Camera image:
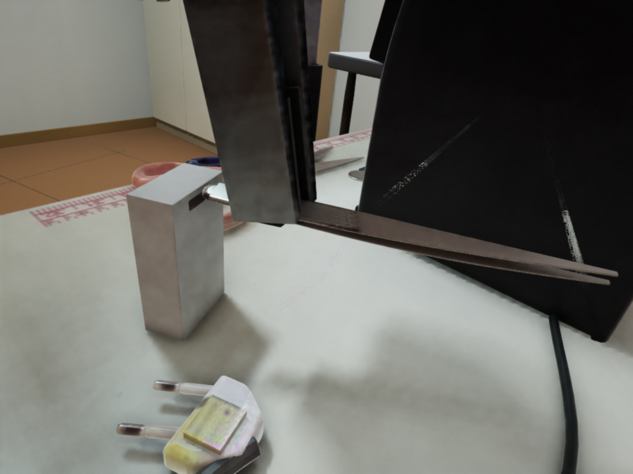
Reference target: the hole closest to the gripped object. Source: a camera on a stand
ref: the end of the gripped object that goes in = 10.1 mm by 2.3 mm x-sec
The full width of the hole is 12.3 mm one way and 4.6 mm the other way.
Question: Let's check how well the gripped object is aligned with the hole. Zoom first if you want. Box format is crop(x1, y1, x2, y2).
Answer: crop(150, 130, 250, 230)
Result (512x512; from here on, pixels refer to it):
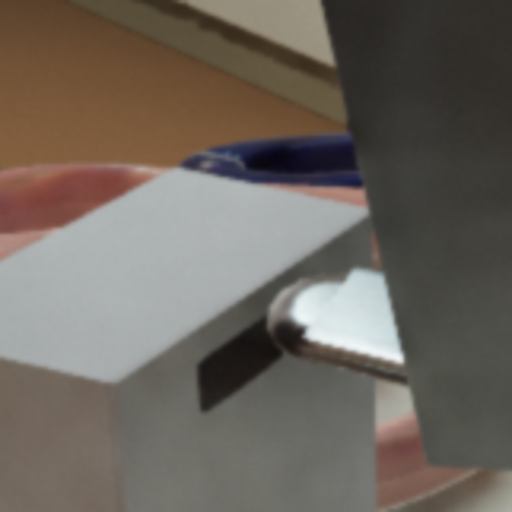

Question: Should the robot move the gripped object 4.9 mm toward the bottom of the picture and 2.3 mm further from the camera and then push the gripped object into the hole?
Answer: No. Turn the gripped object 17 deg clockwise, as seen from its rear end. Then make that move, and push it straight in.

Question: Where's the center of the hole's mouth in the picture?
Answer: (242, 359)

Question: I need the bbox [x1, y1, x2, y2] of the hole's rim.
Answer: [196, 303, 285, 418]

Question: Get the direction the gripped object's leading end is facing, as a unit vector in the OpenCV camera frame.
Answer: [-0.96, -0.23, 0.18]

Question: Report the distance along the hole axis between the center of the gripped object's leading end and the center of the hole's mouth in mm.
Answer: 2.8 mm

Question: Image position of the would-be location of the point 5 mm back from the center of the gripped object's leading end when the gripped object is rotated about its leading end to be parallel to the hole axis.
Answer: (335, 314)

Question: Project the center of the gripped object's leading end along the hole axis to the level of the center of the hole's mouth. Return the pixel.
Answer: (241, 293)
